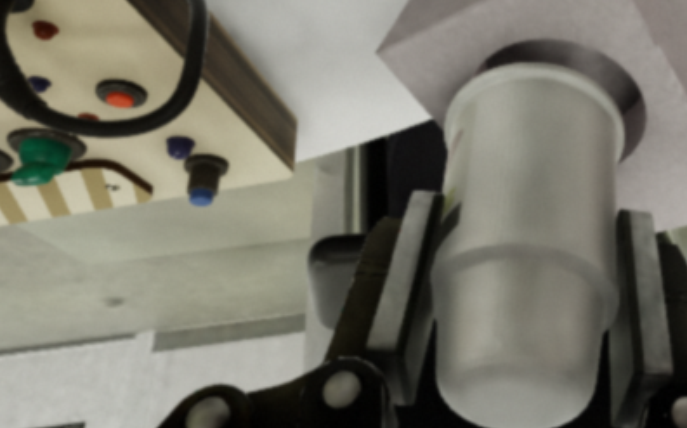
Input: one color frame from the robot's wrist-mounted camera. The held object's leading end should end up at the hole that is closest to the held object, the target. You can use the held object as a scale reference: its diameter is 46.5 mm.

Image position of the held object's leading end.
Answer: (534, 134)
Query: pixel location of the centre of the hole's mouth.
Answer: (555, 114)
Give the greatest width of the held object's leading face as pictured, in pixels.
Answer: 178
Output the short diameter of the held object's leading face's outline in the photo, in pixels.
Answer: 133
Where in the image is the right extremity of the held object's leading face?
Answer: (620, 148)
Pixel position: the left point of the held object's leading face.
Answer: (445, 120)
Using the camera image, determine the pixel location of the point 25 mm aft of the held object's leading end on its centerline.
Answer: (529, 206)
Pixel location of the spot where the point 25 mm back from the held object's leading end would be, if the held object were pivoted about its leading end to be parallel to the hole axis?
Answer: (515, 206)
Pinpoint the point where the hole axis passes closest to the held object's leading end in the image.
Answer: (551, 130)
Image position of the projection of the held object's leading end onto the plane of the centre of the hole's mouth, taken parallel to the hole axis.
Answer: (538, 118)
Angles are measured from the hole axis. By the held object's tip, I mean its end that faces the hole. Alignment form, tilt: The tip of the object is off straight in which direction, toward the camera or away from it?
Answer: The tip is off straight by 2° away from the camera.
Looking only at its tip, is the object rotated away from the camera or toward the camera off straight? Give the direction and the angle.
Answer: Away from the camera, 2°
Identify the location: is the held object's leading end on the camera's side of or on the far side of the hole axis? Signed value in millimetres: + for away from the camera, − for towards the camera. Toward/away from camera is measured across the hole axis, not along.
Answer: 2.9
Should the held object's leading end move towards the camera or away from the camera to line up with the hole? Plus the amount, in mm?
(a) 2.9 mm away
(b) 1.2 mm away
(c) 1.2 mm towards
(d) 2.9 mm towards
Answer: d
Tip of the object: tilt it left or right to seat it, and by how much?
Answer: Right by 7°
